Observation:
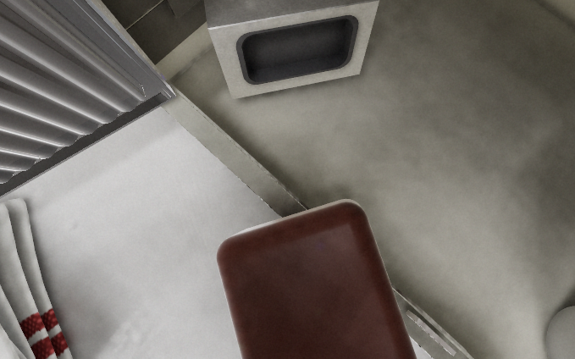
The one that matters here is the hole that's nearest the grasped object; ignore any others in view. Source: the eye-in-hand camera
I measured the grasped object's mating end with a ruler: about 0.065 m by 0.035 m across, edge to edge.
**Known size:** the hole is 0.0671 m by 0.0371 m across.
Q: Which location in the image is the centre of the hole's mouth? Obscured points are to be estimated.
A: (298, 53)
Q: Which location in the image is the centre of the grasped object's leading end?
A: (288, 217)
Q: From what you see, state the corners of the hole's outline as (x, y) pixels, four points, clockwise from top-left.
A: (238, 36), (355, 16), (345, 65), (250, 84)
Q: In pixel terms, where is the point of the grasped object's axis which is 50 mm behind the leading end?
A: (323, 333)
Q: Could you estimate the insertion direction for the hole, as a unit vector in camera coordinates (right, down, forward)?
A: [-0.23, -0.86, 0.45]
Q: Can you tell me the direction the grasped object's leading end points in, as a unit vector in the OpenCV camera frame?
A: [-0.30, -0.94, 0.15]
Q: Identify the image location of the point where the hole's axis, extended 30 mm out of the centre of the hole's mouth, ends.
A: (311, 89)
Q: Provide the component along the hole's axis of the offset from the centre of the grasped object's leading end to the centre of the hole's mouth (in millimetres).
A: 97.9 mm
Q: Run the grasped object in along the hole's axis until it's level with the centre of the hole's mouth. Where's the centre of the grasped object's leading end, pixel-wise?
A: (252, 63)
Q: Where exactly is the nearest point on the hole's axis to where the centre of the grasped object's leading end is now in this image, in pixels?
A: (350, 201)
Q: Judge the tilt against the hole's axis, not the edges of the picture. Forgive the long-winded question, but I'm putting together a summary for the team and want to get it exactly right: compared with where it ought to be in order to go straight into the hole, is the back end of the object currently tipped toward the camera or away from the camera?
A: Away
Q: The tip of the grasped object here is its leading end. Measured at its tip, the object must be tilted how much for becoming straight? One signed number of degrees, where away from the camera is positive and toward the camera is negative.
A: +18°
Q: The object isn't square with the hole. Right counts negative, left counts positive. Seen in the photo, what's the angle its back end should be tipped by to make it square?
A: 2°
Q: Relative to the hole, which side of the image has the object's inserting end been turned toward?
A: Left
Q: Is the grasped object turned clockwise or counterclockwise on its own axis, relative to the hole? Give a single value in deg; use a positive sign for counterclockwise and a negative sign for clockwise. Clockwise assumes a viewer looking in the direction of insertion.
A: +15
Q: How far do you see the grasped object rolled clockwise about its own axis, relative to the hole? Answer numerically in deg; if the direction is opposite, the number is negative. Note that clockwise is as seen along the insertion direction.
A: -15
